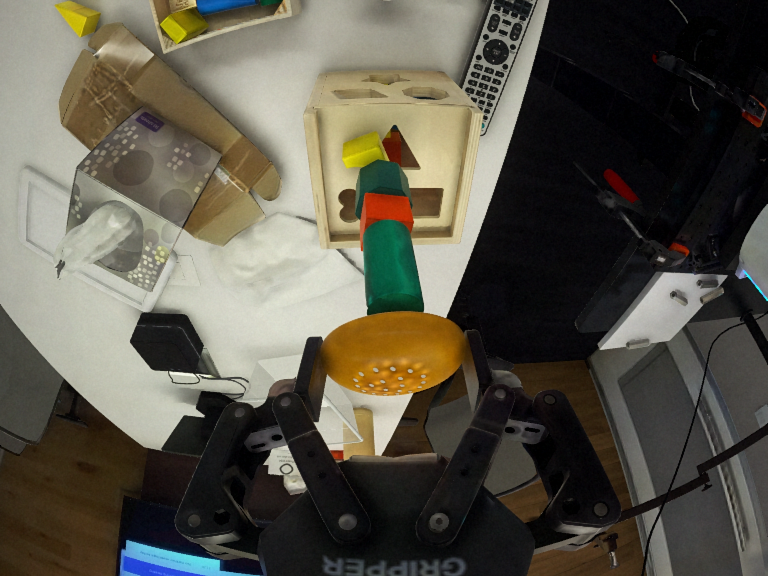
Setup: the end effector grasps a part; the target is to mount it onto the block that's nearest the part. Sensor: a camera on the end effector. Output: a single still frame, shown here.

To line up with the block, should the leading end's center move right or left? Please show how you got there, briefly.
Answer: Leading end at (392, 348), block at (395, 312)
Gap along the axis ≈ 20.2 mm
Pushed straight on, it lands at (389, 316)
Its miss has a component of 6.8 px left
Scale that way ≈ 1.91 px/mm
Offset = 6.8 / 1.91 = 3.6 mm
=> Right
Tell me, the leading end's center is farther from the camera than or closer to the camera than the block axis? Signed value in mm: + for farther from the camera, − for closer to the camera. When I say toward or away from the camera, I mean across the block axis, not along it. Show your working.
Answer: Leading end at (392, 348), block at (395, 312)
Gap along the axis ≈ 20.2 mm
Pushed straight on, it lands at (389, 316)
Its miss has a component of 3.3 px farther from the camera
Scale that way ≈ 1.15 px/mm
Offset = 3.3 / 1.15 = 2.9 mm
=> 2.9
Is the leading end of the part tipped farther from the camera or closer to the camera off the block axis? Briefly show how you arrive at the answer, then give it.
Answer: Leading end at (392, 348)
10 mm back along its center line: (394, 367)
If it were straight, that would be at (394, 366)
The difference has a component of 0.9 px farther from the camera
At about 0.99 px/mm, that's 0.9 / 0.99 = 0.9 mm
Its tail end leans asin(0.9 / 10) = 5° that way, so its leading end points closer to the camera
=> Closer
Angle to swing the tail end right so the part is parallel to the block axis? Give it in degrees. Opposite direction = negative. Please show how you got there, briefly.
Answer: Leading end at (392, 348)
10 mm back along its center line: (394, 367)
If it were straight, that would be at (394, 366)
The difference has a component of 0.1 px left
At about 2.09 px/mm, that's 0.1 / 2.09 = 0.0 mm
Its tail end leans asin(0.0 / 10) = 0° that way
=> 0
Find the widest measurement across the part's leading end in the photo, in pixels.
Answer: 144 px
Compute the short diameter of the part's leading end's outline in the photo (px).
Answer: 66 px
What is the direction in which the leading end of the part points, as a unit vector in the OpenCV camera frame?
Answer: [-0.07, -0.80, 0.60]
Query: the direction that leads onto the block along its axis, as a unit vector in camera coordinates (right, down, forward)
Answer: [-0.07, -0.74, 0.66]
